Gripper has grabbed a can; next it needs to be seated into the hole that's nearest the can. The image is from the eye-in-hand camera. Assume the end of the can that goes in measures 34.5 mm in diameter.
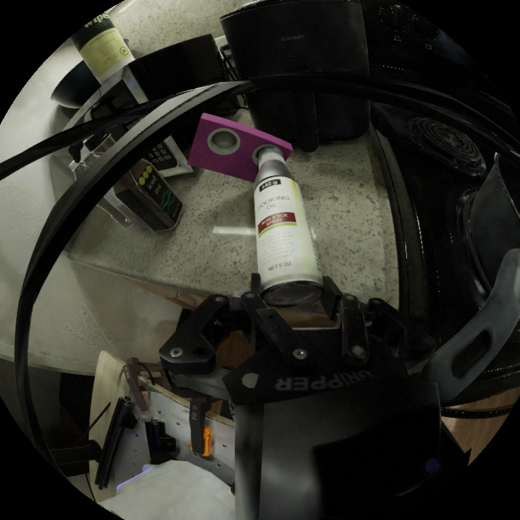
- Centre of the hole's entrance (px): [267, 156]
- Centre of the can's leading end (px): [270, 156]
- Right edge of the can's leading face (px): [281, 154]
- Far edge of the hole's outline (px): [269, 166]
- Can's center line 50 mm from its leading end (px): [273, 174]
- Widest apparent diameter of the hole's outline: 25 px
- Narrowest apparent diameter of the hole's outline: 20 px
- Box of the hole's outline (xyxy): [255, 146, 280, 166]
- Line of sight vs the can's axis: 30°
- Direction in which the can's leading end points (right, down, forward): [-0.05, -0.86, 0.51]

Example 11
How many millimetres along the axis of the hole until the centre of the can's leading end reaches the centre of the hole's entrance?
Unclear from this far: roughly 0 to 24 mm. A closer look would help.
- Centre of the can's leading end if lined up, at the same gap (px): [267, 157]
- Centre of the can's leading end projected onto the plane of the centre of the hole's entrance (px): [270, 155]
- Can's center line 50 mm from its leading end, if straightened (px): [273, 177]

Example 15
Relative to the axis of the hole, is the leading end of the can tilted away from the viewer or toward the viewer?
Away

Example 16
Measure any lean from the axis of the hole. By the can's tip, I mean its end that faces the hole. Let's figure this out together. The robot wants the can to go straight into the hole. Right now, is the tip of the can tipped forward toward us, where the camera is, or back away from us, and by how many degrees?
Back away from us, 4 degrees.

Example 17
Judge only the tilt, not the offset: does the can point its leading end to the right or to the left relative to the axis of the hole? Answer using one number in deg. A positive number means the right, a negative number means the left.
-1

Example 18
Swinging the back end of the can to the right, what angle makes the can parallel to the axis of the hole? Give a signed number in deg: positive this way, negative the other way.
-1

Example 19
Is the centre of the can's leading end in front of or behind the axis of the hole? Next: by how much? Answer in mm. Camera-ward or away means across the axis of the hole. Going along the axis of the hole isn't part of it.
In front, 2 mm
